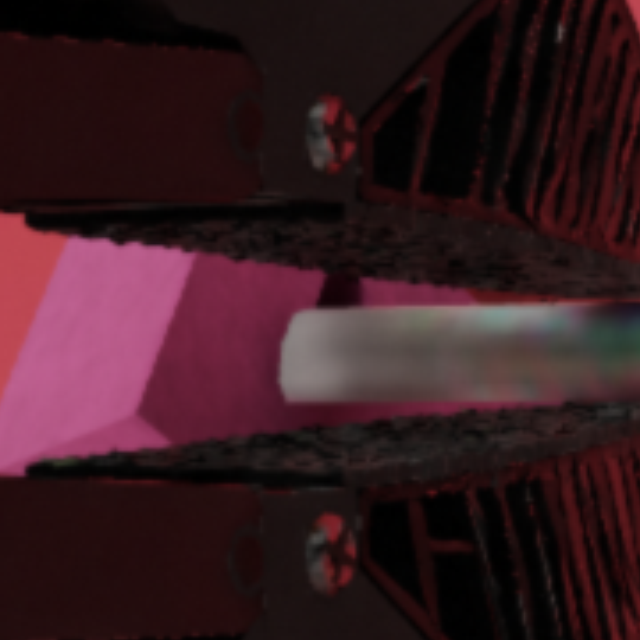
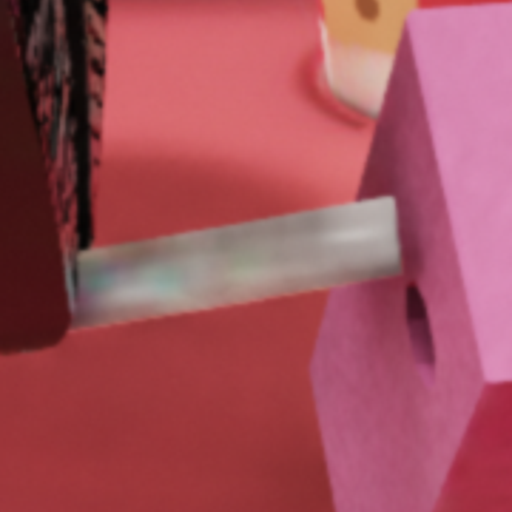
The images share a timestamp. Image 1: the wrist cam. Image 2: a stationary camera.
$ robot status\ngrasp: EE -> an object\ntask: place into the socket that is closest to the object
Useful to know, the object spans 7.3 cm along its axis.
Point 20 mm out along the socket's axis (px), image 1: (494, 269)
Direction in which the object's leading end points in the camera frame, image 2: [0.98, -0.15, -0.14]
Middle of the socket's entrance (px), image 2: (420, 334)
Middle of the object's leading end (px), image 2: (398, 235)
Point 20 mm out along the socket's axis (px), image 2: (215, 354)
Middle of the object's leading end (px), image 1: (296, 355)
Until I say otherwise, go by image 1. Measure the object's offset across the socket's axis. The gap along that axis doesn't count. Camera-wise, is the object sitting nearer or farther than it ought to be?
nearer
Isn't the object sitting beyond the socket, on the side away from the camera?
No
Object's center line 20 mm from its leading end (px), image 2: (194, 267)
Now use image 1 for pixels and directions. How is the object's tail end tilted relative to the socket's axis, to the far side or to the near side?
Far side
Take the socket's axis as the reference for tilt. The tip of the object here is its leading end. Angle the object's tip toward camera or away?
away
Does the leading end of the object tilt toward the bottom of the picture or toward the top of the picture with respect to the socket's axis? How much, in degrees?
Up, 16.9°
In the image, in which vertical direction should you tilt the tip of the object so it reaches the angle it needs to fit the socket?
Down
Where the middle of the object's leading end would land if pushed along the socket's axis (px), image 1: (285, 359)
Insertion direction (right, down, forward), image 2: [0.98, -0.10, 0.18]
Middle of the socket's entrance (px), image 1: (346, 326)
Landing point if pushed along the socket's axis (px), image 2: (413, 233)
